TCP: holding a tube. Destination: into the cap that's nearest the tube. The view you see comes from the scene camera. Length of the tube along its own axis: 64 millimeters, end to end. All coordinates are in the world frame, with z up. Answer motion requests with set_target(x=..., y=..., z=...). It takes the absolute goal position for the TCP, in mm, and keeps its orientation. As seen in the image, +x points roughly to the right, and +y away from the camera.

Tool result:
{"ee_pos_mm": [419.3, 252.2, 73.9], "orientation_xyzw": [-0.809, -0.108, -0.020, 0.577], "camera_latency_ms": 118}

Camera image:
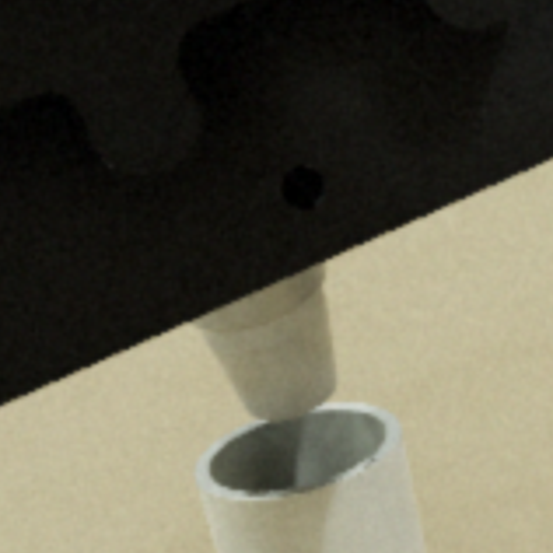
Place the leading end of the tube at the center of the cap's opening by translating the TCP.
set_target(x=418.8, y=250.7, z=70.9)
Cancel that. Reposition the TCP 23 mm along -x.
set_target(x=396.3, y=252.2, z=73.9)
